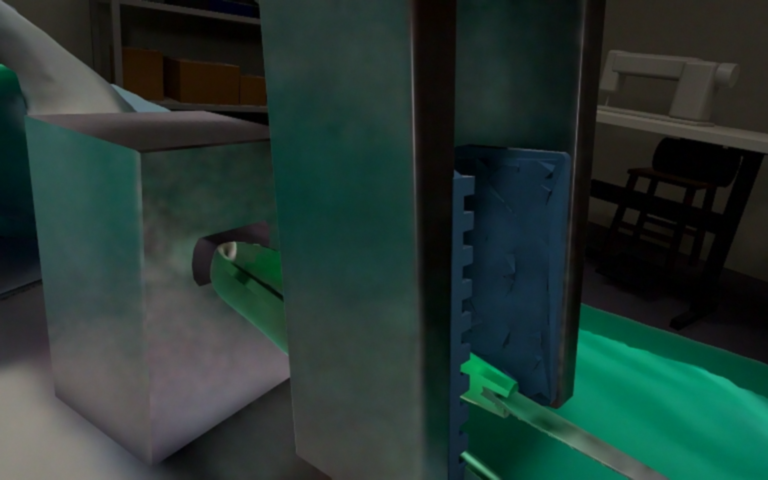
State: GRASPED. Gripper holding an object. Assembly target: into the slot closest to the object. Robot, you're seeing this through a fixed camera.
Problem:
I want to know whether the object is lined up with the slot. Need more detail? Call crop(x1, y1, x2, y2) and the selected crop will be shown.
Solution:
crop(130, 110, 370, 350)
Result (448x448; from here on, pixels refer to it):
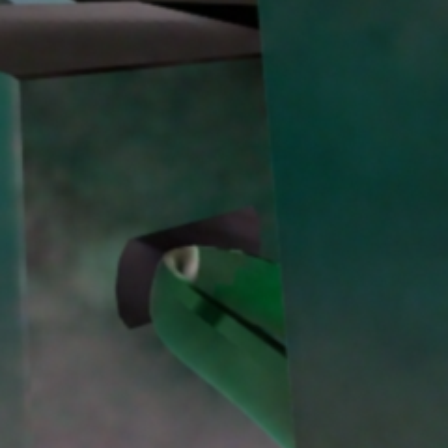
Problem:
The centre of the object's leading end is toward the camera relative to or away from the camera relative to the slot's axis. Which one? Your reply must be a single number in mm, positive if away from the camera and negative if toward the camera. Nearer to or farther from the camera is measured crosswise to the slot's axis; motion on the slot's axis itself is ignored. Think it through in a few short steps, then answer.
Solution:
Leading end at (185, 275), slot at (193, 265)
Gap along the axis ≈ 2.3 mm
Pushed straight in, it lands at (173, 270)
Its miss has a component of 16.2 px toward the camera
Scale that way ≈ 5.16 px/mm
Offset = 16.2 / 5.16 = 3.1 mm
Answer: -3.1
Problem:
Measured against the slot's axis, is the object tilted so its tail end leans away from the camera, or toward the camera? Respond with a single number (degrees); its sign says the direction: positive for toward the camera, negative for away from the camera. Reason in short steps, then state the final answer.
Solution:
Leading end at (185, 275)
20 mm back along its center line: (266, 329)
If it were straight, that would be at (298, 322)
The difference has a component of 22.0 px toward the camera
At about 4.92 px/mm, that's 22.0 / 4.92 = 4.5 mm
Its tail end leans asin(4.5 / 20) = 13° that way, so its leading end points away from the camera
Answer: 13
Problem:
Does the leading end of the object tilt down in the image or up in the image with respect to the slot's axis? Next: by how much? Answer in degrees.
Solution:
6° up
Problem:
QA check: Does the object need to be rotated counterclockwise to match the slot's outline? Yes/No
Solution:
Yes
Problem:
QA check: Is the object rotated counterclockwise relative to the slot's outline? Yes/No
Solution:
No
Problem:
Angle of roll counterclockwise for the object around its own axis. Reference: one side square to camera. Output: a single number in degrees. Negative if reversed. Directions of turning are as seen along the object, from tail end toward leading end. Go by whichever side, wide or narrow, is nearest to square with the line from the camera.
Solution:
32
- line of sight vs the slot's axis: 47°
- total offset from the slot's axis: 3.6 mm
